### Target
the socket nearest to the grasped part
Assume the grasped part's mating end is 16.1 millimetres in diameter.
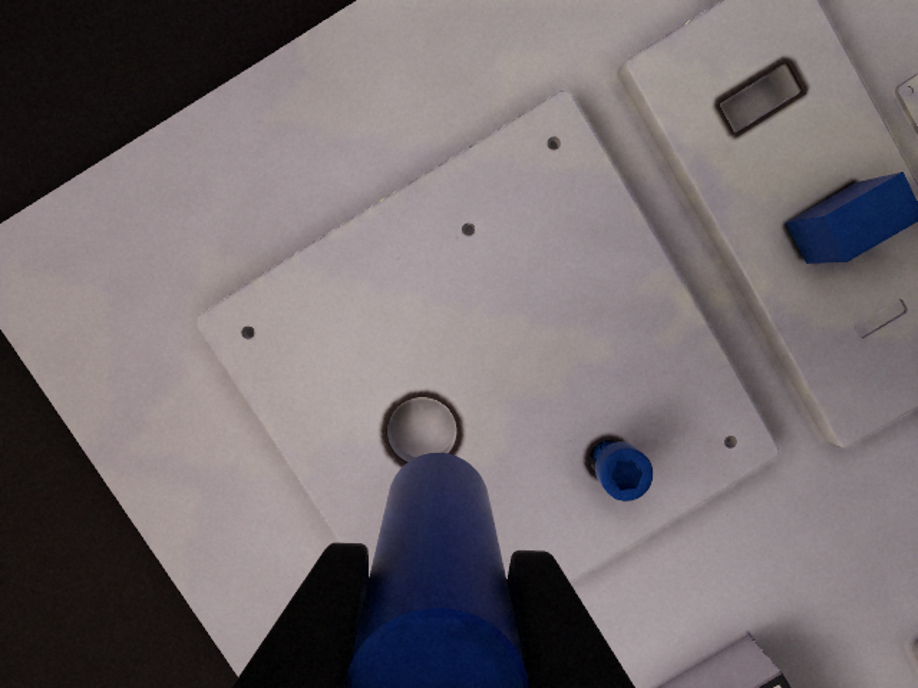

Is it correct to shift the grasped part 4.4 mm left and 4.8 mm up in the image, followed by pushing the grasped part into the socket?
Not yet. That move goes the wrong way. Move the grasped part 4.4 mm left and 4.8 mm down in the image. Then push it straight in.

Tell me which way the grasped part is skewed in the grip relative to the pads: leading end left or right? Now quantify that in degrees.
0.6° right

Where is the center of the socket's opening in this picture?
(421, 431)

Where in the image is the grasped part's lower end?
(438, 501)

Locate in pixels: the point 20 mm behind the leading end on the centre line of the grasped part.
(438, 555)

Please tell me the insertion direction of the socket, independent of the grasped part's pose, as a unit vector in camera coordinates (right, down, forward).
[-0.03, -0.09, 1.00]

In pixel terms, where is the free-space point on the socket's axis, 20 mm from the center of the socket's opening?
(419, 450)

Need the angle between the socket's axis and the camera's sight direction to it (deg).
12.4

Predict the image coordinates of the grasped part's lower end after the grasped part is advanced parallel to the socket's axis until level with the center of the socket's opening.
(438, 413)
